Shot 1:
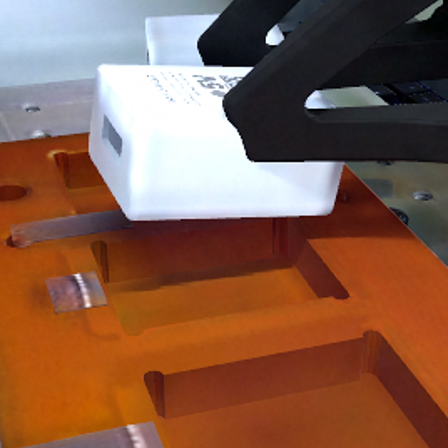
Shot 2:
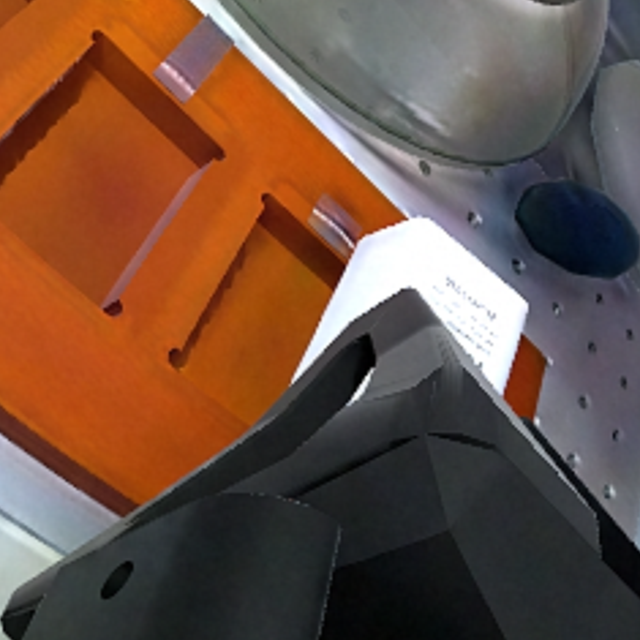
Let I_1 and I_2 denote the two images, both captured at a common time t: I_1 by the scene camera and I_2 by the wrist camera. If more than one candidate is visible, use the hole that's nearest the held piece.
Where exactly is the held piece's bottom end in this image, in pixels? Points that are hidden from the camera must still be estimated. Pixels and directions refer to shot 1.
(205, 186)
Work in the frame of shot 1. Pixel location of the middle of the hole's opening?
(214, 269)
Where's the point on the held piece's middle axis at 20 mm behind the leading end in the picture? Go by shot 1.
(221, 102)
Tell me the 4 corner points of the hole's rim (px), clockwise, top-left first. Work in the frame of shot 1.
(87, 242), (286, 213), (353, 297), (125, 338)
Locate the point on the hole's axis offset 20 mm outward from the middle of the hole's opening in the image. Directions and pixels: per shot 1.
(214, 184)
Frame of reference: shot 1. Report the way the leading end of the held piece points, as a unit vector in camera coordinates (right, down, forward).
[-0.18, 0.86, 0.49]
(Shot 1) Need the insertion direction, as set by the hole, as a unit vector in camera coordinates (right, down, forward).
[-0.01, 0.86, 0.51]
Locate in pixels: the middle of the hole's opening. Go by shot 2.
(286, 326)
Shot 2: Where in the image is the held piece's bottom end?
(372, 373)
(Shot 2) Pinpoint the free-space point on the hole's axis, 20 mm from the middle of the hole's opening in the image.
(350, 302)
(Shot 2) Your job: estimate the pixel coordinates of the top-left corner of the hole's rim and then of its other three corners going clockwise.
(266, 188), (383, 297), (312, 472), (163, 361)
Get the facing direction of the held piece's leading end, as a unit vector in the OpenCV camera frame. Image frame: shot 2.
[-0.62, 0.23, 0.75]
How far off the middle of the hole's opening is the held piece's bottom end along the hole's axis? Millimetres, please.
11.3 mm
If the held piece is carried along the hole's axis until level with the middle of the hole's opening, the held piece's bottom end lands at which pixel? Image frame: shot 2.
(336, 383)
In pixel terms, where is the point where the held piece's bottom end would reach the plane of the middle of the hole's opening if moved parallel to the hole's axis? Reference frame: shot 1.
(205, 231)
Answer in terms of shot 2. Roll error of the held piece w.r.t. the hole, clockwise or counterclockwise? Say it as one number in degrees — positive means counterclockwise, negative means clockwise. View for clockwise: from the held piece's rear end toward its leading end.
4.3
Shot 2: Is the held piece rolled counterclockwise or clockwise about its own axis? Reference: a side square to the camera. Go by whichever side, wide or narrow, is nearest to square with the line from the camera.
clockwise
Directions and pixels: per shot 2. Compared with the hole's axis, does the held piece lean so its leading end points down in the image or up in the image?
up
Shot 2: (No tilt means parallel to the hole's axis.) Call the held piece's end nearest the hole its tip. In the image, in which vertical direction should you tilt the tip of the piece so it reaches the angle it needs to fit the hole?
Down
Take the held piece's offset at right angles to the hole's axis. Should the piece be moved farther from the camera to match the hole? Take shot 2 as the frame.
No
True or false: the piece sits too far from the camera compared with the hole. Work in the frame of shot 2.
True
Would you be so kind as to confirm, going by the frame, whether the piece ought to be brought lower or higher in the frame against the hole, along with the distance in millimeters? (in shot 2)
Higher, 14.6 mm
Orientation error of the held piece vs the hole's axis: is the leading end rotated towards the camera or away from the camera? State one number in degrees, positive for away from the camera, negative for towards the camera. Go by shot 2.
8.6
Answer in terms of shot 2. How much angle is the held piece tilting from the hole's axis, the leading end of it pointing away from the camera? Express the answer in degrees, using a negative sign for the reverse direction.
8.6
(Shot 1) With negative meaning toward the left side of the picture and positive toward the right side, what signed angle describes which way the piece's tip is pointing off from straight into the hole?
-9.8°
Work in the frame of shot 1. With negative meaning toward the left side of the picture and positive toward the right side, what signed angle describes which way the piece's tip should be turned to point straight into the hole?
+9.8°
